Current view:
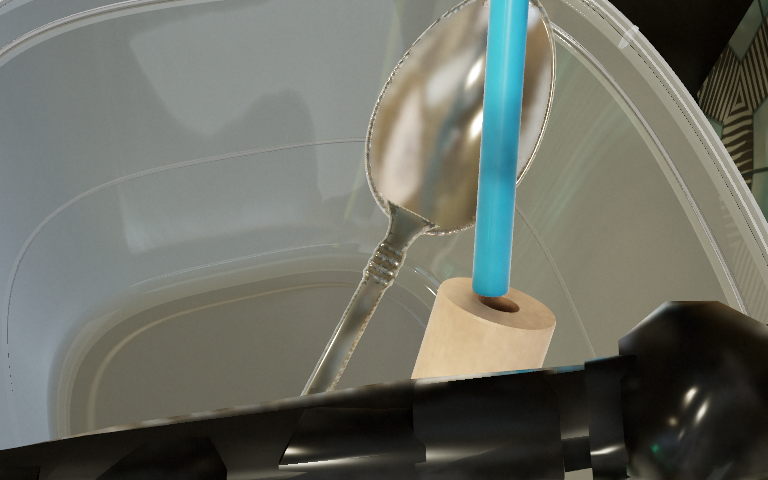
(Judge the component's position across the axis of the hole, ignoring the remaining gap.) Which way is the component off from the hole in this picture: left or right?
left
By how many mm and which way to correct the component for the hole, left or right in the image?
2 mm right
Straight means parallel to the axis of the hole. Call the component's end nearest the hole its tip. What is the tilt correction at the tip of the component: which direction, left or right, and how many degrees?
Left, 13.4°
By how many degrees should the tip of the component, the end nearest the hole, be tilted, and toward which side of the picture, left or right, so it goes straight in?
13.4° to the left
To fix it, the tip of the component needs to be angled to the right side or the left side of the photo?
It needs to be angled to the left side.
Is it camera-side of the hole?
No.
